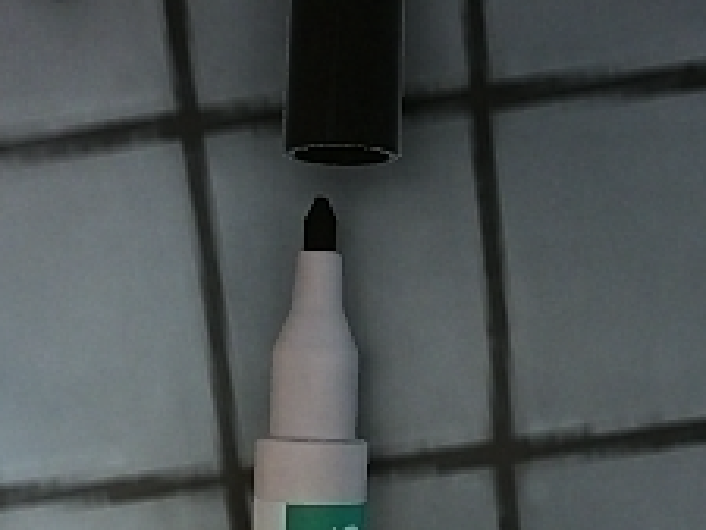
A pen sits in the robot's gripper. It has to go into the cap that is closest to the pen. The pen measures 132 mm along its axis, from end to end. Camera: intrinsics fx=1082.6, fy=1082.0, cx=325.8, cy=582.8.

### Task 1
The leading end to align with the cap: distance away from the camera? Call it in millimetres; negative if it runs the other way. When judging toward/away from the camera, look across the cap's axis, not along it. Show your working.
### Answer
Leading end at (321, 197), cap at (341, 156)
Gap along the axis ≈ 4.7 mm
Pushed straight in, it lands at (322, 159)
Its miss has a component of 3.4 px farther from the camera
Scale that way ≈ 1.47 px/mm
Offset = 3.4 / 1.47 = 2.3 mm
=> -2.3

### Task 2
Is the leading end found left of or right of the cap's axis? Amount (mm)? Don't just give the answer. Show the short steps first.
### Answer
Leading end at (321, 197), cap at (341, 156)
Gap along the axis ≈ 4.7 mm
Pushed straight in, it lands at (322, 159)
Its miss has a component of 19.2 px left
Scale that way ≈ 7.78 px/mm
Offset = 19.2 / 7.78 = 2.5 mm
=> 2.5 mm left

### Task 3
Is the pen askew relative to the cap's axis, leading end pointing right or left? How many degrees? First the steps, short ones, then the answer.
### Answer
Leading end at (321, 197)
30 mm back along its center line: (312, 428)
If it were straight, that would be at (314, 428)
The difference has a component of 2.0 px left
At about 7.37 px/mm, that's 2.0 / 7.37 = 0.3 mm
Its back end leans asin(0.3 / 30) = 1° that way, so its leading end points right
=> 1° right
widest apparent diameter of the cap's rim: 93 px
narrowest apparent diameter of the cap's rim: 18 px
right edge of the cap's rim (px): (388, 157)
